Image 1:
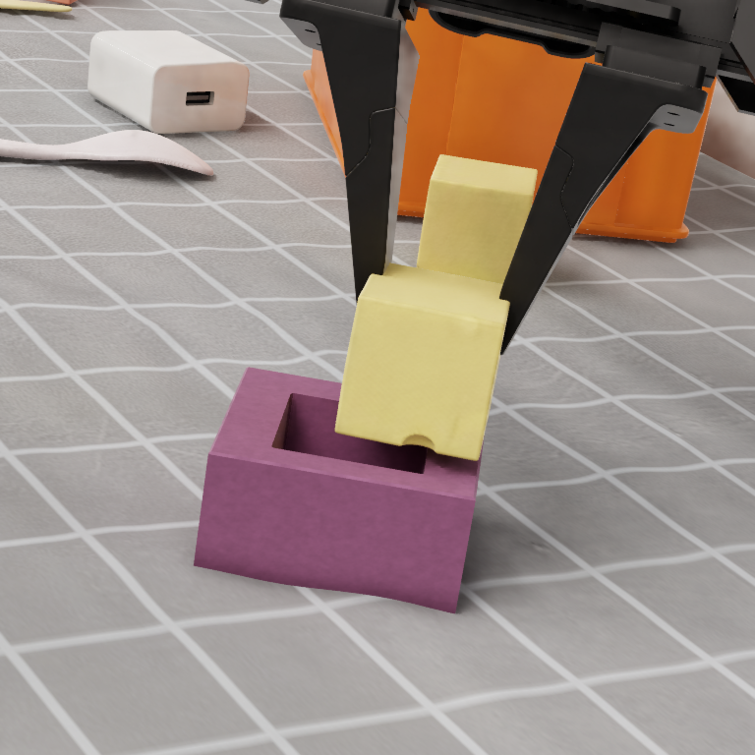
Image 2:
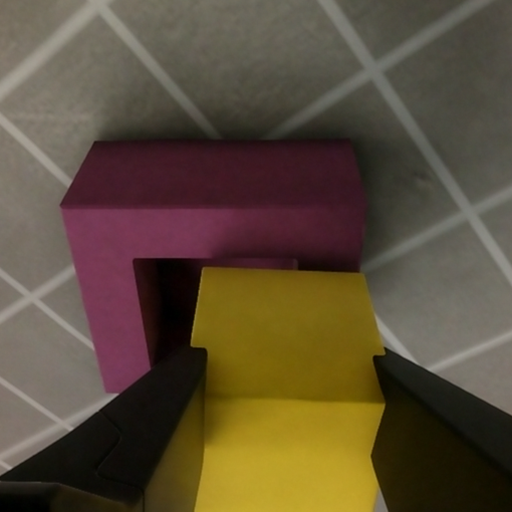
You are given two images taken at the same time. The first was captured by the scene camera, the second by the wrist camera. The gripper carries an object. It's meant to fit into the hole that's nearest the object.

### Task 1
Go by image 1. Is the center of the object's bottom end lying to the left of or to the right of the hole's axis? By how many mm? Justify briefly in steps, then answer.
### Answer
Leading end at (414, 426), hole at (355, 432)
Gap along the axis ≈ 3.9 mm
Pushed straight in, it lands at (411, 441)
Its miss has a component of 57.3 px right
Scale that way ≈ 4.14 px/mm
Offset = 57.3 / 4.14 = 13.8 mm
=> Right, 13.8 mm
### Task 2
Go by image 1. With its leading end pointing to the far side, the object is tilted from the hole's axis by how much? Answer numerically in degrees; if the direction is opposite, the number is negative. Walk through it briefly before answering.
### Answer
Leading end at (414, 426)
30 mm back along its center line: (435, 307)
If it were straight, that would be at (433, 310)
The difference has a component of 2.7 px to the far side
At about 1.36 px/mm, that's 2.7 / 1.36 = 2.0 mm
Its tail end leans asin(2.0 / 30) = 4° that way, so its leading end points to the near side
=> -4
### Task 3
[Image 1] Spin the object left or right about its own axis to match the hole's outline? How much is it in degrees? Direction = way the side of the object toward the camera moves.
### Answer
Right, 3°
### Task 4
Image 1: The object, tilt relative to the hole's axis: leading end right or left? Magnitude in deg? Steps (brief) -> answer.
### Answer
Leading end at (414, 426)
30 mm back along its center line: (435, 307)
If it were straight, that would be at (433, 310)
The difference has a component of 1.3 px right
At about 4.22 px/mm, that's 1.3 / 4.22 = 0.3 mm
Its tail end leans asin(0.3 / 30) = 1° that way, so its leading end points left
=> Left, 1°
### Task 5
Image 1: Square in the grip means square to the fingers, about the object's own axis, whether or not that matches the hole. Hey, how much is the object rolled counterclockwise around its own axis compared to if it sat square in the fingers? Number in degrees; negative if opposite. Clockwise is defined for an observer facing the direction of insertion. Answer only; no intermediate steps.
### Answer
1
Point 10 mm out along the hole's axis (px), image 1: (361, 394)
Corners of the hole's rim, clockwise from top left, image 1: (291, 392), (434, 417), (423, 474), (270, 447)
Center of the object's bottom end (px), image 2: (279, 331)
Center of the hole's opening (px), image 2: (219, 320)
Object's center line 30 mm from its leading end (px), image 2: (284, 443)
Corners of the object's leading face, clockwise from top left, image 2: (202, 265), (366, 271), (346, 389), (203, 383)
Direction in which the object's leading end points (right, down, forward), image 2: [0.04, -0.51, 0.86]
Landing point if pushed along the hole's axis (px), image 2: (279, 319)
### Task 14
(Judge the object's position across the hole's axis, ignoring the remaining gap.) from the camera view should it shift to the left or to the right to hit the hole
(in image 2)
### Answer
to the left
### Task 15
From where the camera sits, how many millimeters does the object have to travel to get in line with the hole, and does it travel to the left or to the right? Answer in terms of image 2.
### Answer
13.8 mm, to the left
